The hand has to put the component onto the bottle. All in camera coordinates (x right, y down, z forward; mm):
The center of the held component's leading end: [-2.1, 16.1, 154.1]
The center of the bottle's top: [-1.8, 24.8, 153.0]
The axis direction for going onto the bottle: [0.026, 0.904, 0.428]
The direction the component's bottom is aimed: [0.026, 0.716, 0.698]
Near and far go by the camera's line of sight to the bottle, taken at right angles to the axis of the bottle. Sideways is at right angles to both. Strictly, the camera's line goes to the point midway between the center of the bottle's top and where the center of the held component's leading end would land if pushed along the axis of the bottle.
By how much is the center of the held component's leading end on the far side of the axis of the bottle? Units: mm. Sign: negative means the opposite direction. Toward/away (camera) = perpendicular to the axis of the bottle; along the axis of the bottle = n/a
4.7
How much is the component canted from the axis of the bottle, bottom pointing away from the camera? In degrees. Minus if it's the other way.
19
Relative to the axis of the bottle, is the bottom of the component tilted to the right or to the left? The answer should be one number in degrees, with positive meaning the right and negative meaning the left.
1
